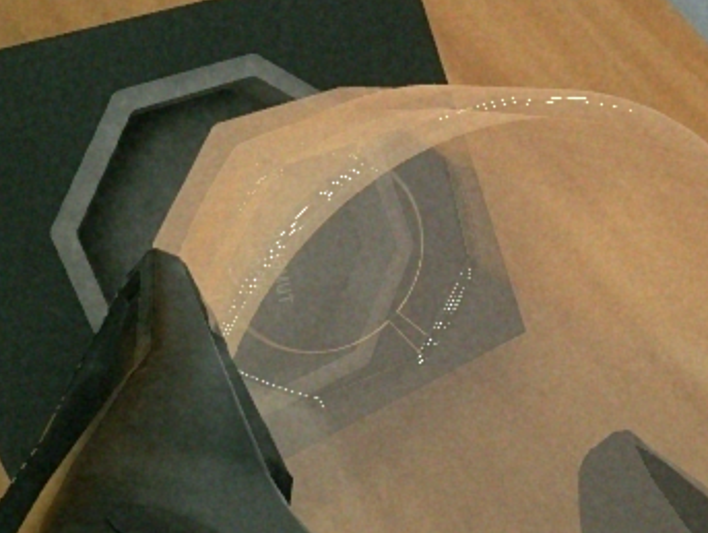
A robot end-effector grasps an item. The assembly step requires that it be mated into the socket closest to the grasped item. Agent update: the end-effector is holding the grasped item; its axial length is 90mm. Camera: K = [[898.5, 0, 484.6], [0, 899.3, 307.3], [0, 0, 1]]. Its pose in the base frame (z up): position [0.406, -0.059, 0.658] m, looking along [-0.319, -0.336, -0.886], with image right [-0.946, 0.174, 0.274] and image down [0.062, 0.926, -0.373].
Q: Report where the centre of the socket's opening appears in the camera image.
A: (252,239)
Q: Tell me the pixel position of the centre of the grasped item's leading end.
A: (322,251)
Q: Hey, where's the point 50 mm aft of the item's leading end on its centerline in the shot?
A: (412,330)
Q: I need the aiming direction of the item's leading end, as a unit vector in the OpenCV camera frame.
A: [-0.44, -0.31, 0.84]
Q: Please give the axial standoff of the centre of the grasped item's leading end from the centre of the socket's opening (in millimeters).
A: 22.0 mm
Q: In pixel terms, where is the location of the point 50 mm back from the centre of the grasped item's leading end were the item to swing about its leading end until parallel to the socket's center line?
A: (445,251)
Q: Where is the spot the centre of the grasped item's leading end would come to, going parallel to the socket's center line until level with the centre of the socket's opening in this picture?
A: (283,251)
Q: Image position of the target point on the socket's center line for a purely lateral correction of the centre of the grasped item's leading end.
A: (288,238)
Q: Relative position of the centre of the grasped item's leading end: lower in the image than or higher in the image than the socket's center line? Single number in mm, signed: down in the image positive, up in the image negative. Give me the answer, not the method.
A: 2.7
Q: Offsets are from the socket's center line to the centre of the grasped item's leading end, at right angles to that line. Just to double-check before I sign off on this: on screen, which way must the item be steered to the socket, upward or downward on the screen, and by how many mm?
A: Upward, 2.7 mm
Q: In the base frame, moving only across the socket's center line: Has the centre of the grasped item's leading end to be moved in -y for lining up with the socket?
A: Yes
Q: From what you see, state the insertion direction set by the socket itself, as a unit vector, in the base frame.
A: [0.25, -0.42, -0.87]
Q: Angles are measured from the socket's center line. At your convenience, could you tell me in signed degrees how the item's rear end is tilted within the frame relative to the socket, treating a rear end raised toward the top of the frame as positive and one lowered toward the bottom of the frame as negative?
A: -15°
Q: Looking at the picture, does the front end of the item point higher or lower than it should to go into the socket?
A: higher
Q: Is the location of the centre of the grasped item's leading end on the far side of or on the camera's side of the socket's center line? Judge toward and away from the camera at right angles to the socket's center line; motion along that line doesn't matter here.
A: Far side
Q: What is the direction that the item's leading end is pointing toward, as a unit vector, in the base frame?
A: [0.13, -0.65, -0.75]
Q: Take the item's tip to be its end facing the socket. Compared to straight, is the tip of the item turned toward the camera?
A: No
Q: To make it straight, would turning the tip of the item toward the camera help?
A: Yes
